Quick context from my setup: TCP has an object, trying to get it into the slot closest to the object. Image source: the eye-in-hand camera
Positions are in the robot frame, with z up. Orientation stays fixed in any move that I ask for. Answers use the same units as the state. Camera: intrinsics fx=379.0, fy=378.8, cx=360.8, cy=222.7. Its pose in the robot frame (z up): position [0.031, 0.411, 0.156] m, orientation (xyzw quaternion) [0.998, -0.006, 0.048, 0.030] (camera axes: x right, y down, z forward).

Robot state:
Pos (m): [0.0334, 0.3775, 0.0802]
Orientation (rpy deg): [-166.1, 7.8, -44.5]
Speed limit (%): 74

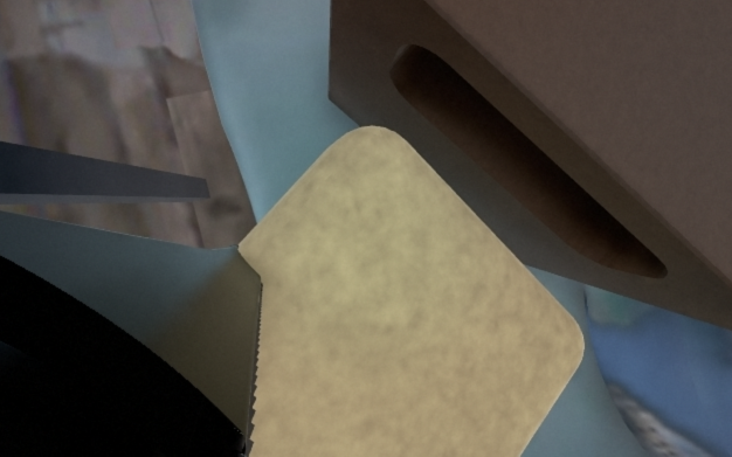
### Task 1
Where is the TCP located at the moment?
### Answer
[0.0334, 0.3775, 0.0802]

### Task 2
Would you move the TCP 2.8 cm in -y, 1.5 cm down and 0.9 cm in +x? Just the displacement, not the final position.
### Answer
[0.0090, -0.0280, -0.0150]

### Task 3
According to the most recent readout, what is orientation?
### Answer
[-166.1, 7.8, -44.5]
